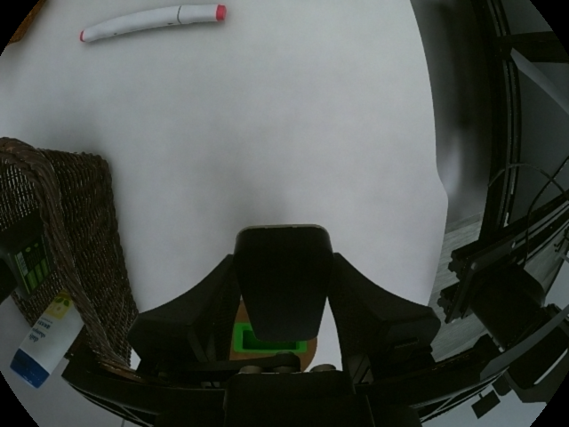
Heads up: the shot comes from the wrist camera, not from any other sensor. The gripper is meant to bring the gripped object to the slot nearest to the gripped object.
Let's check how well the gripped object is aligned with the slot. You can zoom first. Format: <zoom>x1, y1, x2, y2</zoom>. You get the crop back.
<zoom>200, 200, 370, 370</zoom>
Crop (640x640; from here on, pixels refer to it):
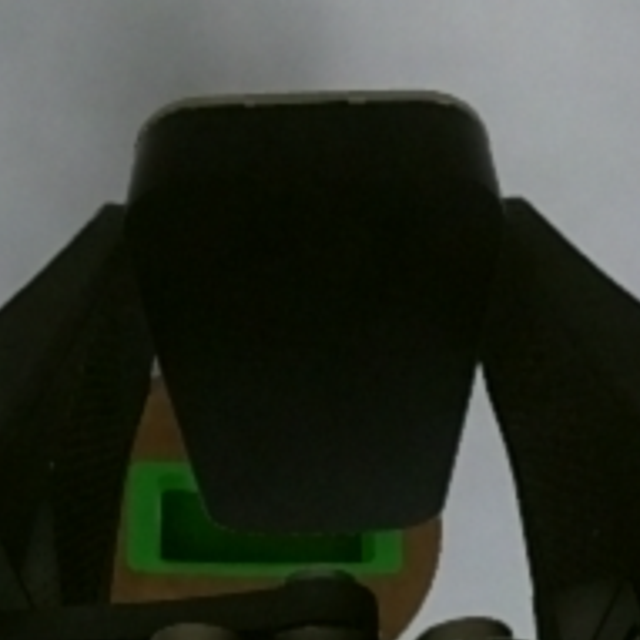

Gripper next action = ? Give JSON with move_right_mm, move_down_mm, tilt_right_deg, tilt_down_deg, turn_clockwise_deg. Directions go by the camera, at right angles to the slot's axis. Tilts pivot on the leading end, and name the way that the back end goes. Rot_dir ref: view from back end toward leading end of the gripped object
{"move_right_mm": -11.6, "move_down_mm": 0.0, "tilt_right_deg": 8, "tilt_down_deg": 12, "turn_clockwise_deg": -1}
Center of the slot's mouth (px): (265, 520)
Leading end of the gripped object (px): (324, 499)
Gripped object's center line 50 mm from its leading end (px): (320, 387)
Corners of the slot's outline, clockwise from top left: (157, 472), (371, 476), (376, 562), (153, 560)
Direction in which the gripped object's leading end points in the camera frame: [0.02, 0.81, 0.58]
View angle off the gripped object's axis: 24°

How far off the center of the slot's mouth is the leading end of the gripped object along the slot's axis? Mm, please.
Hard to tell when looking along the axis: probably 23 to 46 mm. A look from the side would help.
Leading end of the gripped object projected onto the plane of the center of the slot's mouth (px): (311, 521)
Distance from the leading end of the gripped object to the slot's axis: 11.6 mm
